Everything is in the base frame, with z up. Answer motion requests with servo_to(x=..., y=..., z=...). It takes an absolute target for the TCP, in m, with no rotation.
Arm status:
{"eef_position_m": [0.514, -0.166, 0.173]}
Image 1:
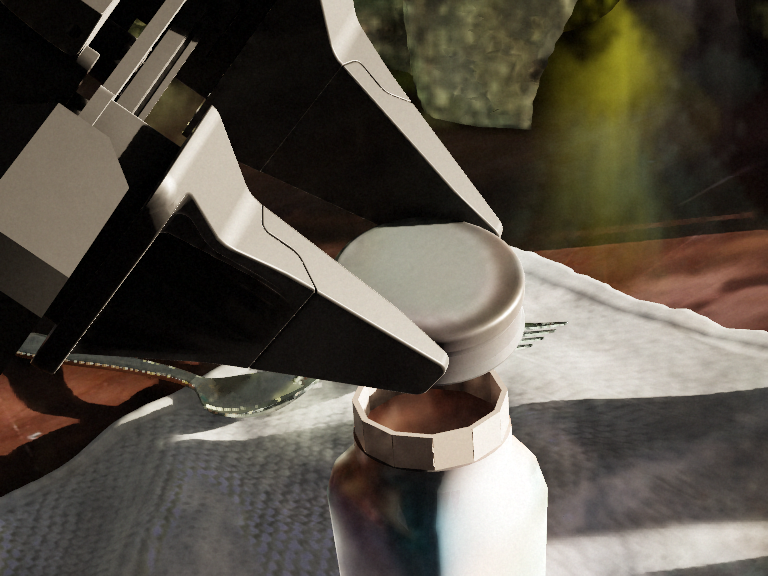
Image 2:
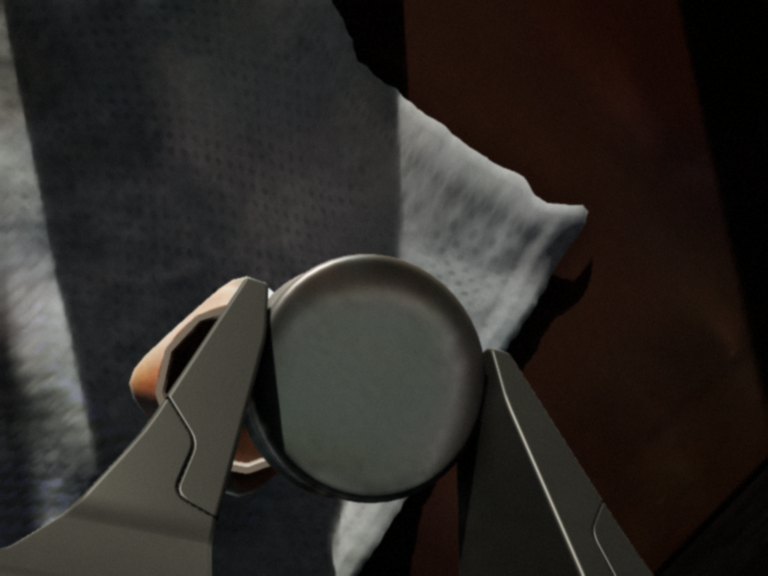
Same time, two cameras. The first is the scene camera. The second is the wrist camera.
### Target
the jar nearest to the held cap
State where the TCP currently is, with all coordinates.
[0.514, -0.166, 0.173]
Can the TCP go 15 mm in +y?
servo_to(x=0.514, y=-0.151, z=0.173)
